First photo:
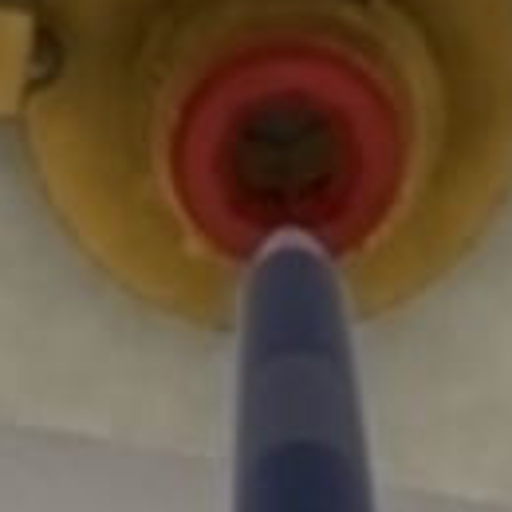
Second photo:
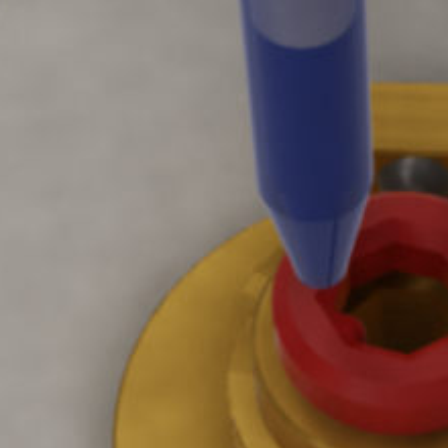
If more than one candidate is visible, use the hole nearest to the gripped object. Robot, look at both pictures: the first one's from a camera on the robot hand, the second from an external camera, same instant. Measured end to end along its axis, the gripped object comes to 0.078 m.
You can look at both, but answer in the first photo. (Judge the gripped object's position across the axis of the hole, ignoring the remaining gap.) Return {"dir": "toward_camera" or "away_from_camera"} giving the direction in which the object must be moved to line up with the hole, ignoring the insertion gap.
{"dir": "toward_camera"}
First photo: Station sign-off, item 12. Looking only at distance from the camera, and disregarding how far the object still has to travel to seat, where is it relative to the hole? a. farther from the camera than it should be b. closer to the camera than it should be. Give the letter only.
a
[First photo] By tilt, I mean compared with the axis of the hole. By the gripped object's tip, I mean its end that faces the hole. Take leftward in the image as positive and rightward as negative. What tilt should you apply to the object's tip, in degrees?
2°
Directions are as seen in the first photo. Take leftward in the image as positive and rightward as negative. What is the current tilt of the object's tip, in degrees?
-2°
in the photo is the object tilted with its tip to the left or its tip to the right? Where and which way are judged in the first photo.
right
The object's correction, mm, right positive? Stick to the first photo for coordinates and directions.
0.8 mm
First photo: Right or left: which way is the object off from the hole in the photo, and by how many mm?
Left, 0.8 mm
